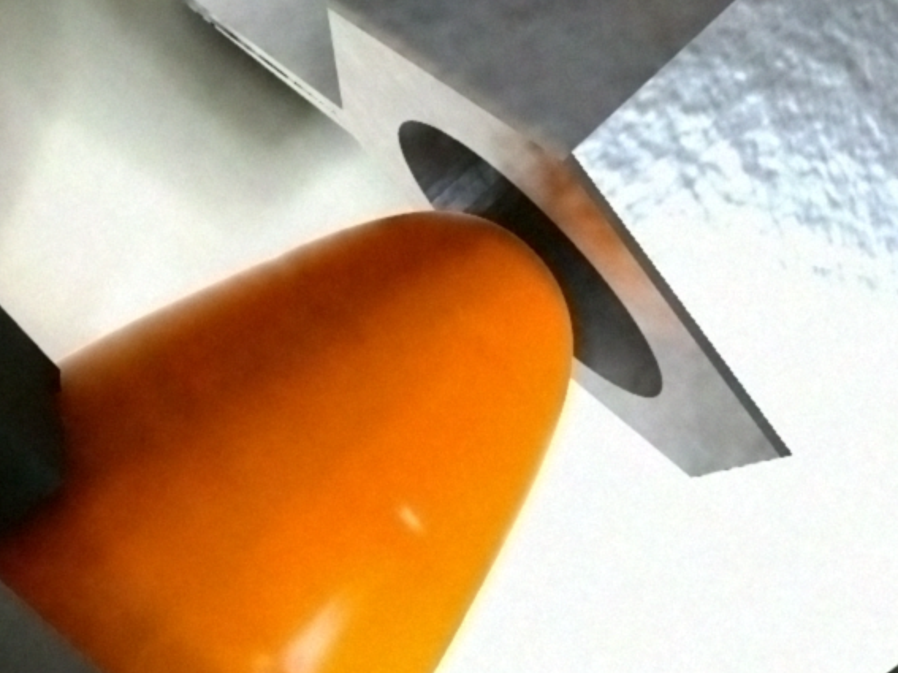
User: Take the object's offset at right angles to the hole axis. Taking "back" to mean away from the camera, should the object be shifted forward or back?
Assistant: back

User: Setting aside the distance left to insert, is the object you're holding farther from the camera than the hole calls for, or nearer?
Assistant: Nearer
